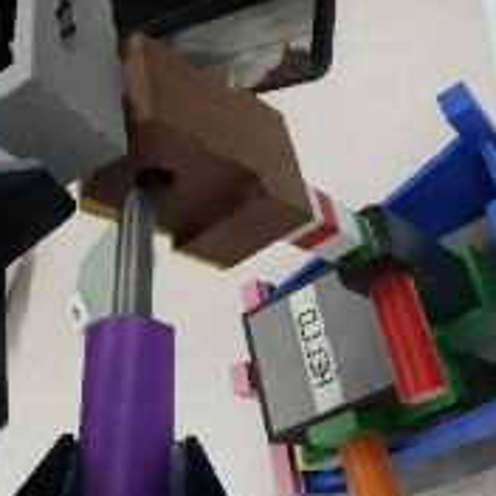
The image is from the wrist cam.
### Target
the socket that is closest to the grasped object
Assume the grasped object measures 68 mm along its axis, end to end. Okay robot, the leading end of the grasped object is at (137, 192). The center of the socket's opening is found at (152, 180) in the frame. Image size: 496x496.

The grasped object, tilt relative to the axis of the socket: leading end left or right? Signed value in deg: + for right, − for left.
8
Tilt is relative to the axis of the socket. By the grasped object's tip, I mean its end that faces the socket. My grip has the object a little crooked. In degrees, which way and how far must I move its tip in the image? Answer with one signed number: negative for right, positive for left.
8°
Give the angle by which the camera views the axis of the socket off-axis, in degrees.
54°
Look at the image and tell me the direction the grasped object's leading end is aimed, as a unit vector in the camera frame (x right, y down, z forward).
[-0.01, -0.78, 0.63]
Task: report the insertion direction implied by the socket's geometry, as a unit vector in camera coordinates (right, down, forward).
[-0.15, -0.77, 0.62]
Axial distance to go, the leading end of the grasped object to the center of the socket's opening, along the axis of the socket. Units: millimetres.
3 mm
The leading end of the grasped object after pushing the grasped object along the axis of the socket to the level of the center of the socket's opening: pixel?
(136, 181)
